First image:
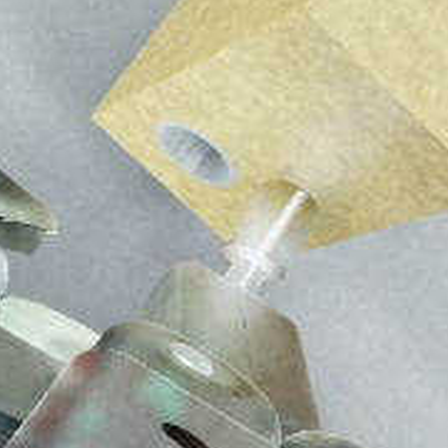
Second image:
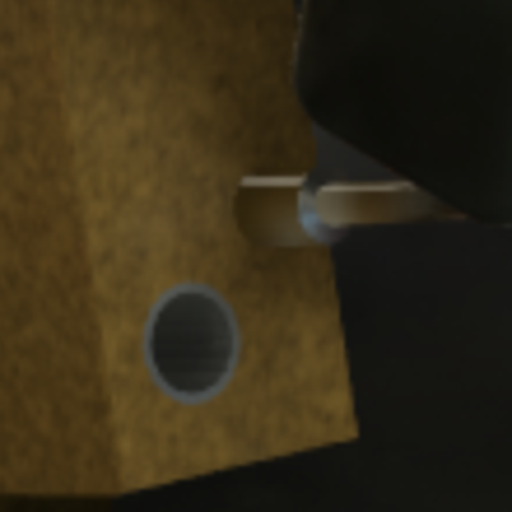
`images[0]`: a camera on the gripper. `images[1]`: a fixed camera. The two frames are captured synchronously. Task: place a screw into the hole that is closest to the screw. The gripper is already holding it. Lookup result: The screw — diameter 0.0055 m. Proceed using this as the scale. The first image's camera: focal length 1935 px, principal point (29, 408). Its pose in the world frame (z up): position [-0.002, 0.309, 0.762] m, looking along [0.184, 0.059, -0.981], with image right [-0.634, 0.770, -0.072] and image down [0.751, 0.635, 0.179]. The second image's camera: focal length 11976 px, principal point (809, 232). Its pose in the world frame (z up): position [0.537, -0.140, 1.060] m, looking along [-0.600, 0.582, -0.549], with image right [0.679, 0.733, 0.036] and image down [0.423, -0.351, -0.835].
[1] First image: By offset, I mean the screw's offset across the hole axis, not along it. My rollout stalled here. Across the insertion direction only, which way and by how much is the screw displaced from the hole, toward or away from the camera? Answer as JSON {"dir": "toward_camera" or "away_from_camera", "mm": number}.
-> {"dir": "toward_camera", "mm": 6.1}

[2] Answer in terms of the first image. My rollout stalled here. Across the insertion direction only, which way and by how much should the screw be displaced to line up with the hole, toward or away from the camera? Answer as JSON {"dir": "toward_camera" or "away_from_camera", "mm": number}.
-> {"dir": "away_from_camera", "mm": 6.1}

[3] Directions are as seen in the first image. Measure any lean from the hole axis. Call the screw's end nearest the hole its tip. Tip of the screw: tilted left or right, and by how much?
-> Left by 4°

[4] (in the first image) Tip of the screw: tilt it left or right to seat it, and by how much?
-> Right by 4°

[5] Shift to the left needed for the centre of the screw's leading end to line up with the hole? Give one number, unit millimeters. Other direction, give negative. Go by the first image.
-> 9.1

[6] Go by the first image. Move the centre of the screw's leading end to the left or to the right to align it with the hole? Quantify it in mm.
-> Left, 9.1 mm
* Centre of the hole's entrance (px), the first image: (195, 154)
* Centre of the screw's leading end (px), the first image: (292, 197)
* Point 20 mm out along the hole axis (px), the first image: (67, 325)
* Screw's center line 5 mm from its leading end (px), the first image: (264, 244)
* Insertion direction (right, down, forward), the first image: [0.57, -0.77, 0.28]
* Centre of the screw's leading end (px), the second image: (259, 208)
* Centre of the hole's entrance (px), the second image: (191, 343)
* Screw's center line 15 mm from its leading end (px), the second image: (401, 201)
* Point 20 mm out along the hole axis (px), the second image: (366, 340)
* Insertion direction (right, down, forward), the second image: [-0.65, 0.01, 0.76]
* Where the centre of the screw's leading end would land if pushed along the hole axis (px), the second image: (253, 208)
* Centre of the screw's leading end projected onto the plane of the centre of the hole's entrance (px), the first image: (297, 191)
